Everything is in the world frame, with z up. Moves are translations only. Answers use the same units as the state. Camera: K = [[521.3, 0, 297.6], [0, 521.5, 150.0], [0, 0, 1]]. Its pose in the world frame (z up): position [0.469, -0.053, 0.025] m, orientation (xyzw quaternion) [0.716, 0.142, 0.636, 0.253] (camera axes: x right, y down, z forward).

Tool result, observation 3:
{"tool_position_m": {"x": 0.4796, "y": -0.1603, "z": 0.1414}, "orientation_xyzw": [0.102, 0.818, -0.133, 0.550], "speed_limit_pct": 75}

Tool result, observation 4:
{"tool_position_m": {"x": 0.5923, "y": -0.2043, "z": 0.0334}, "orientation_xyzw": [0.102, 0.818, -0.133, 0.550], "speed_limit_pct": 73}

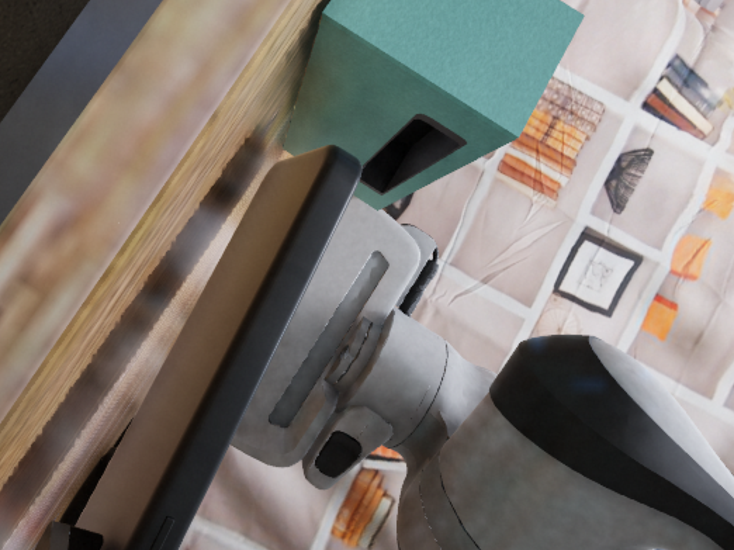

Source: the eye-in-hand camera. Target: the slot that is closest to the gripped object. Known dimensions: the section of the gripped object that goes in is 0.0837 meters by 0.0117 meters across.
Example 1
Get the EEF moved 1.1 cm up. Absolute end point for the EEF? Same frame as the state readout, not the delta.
{"x": 0.5923, "y": -0.2043, "z": 0.0444}
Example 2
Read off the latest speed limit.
73%
